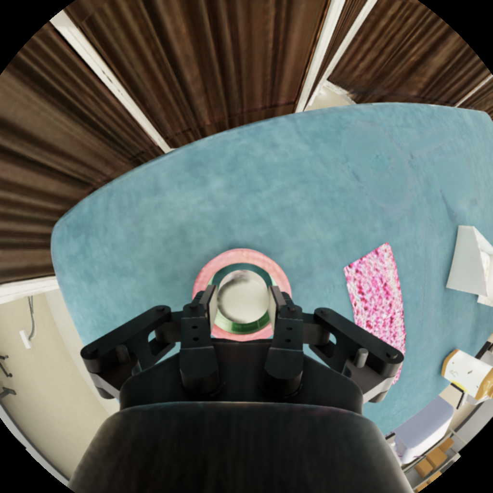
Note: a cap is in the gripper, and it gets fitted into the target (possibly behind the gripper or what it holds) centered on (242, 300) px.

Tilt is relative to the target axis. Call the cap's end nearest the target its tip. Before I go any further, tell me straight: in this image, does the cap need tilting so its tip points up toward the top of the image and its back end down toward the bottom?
No

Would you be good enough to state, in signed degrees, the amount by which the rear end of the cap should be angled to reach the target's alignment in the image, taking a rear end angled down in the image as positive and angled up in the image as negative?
-13.0°

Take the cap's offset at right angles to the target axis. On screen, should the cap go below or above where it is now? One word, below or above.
below

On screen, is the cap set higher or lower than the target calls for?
higher

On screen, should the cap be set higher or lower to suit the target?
lower
